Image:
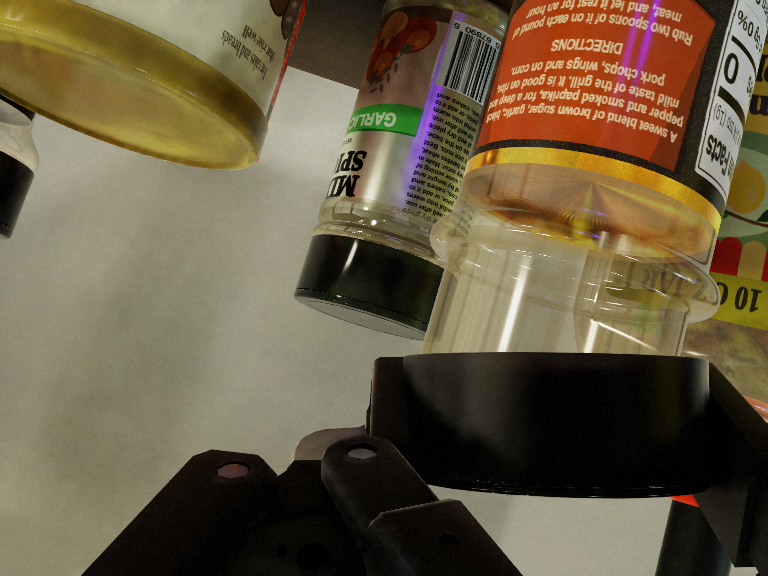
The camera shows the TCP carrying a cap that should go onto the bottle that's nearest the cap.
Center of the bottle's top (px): (564, 287)
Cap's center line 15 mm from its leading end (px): (550, 439)
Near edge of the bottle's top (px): (572, 254)
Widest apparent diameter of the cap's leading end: 304 px
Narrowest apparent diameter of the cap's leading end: 12 px

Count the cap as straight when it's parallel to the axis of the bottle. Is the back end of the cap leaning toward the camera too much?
No

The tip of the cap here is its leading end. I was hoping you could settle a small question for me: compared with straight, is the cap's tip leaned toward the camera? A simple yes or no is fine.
Yes
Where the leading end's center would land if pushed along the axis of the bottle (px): (569, 288)
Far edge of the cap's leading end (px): (546, 363)

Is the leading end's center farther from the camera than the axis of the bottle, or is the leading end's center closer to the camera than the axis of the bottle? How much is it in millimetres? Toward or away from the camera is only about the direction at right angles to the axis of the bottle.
0.5 mm closer

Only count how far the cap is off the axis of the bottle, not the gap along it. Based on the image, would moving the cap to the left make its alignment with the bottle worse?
No

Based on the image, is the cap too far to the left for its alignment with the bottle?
No

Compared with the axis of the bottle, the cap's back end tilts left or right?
Right
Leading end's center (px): (550, 358)
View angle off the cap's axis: 88 degrees
